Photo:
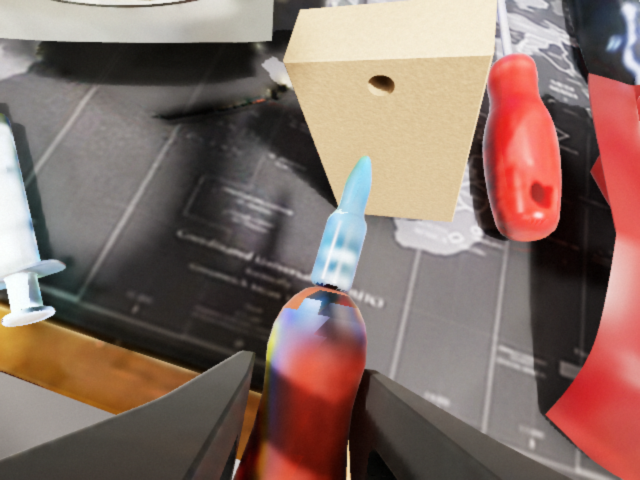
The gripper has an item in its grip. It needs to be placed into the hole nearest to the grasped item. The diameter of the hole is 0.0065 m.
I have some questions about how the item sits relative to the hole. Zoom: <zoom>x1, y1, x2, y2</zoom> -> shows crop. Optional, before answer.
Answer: <zoom>220, 20, 560, 360</zoom>
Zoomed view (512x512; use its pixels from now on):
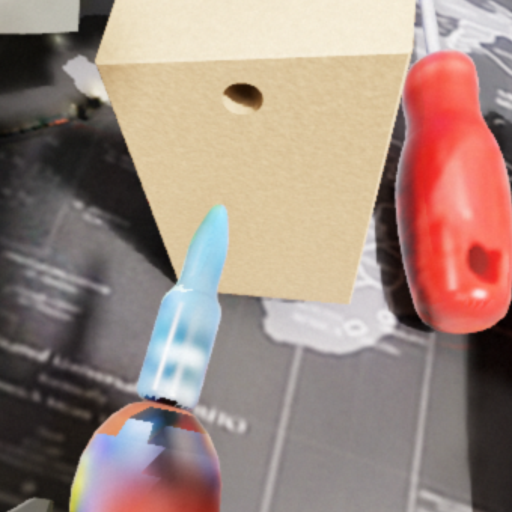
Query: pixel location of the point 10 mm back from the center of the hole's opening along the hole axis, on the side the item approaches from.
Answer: [232, 150]
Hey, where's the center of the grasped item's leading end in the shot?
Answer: [219, 205]
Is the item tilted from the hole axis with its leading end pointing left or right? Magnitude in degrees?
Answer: right, 1°
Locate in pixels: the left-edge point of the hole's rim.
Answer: [221, 96]
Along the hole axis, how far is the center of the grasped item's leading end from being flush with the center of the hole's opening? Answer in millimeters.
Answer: 20.3 mm
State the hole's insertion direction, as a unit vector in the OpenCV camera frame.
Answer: [0.21, -0.91, 0.35]
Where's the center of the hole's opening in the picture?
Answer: [242, 99]
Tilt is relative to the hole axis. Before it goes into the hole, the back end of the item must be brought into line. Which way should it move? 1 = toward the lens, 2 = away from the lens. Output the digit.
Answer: 1
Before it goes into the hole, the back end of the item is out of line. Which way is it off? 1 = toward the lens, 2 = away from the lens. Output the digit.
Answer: 2
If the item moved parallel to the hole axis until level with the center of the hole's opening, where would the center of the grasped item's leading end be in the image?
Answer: [241, 97]
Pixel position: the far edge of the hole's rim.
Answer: [239, 114]
